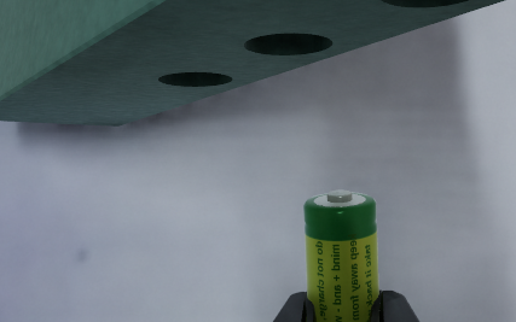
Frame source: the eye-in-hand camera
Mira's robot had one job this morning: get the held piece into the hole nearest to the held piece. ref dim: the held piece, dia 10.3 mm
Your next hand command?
Tilt the held piece's tail end 15° towards the camera, pivoting on its leading end. Move the held piece 6.5 mm left. Then slide it straight in.
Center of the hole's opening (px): (288, 45)
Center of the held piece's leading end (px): (339, 192)
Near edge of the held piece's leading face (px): (341, 201)
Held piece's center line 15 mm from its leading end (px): (343, 295)
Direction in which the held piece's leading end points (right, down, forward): [-0.03, -1.00, -0.07]
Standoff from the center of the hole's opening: 21.8 mm
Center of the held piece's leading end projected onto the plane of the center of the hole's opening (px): (332, 42)
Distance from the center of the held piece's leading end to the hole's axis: 6.5 mm
